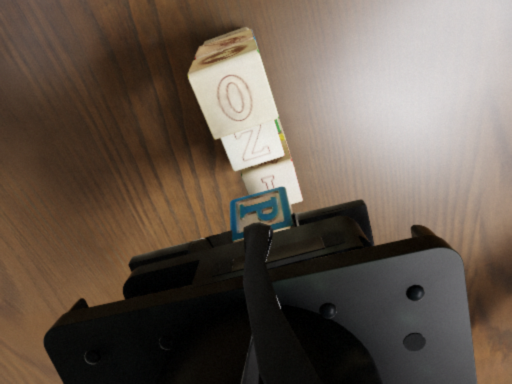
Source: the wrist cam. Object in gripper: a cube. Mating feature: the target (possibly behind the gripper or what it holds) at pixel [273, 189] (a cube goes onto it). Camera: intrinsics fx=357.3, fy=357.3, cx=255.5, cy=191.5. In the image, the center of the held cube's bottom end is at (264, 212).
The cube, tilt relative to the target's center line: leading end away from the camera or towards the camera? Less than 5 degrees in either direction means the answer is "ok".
towards
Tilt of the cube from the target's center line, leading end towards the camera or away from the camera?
towards
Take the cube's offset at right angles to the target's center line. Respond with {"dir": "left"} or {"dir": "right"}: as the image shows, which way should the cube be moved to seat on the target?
{"dir": "right"}
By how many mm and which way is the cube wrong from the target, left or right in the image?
6.8 mm left
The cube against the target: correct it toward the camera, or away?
toward the camera
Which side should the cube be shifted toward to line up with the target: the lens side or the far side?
the lens side
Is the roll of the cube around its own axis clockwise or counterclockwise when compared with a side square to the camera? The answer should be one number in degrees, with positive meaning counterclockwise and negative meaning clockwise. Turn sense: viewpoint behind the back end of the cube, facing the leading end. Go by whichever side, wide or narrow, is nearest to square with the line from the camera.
+10
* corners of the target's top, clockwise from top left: (240, 175), (292, 160), (303, 201), (255, 215)
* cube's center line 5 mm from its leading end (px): (265, 219)
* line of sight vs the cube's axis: 43 degrees
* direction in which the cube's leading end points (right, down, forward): [-0.07, -0.63, 0.77]
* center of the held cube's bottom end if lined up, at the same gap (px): (276, 207)
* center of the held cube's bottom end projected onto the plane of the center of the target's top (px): (261, 193)
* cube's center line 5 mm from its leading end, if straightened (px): (265, 218)
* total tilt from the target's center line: 8 degrees
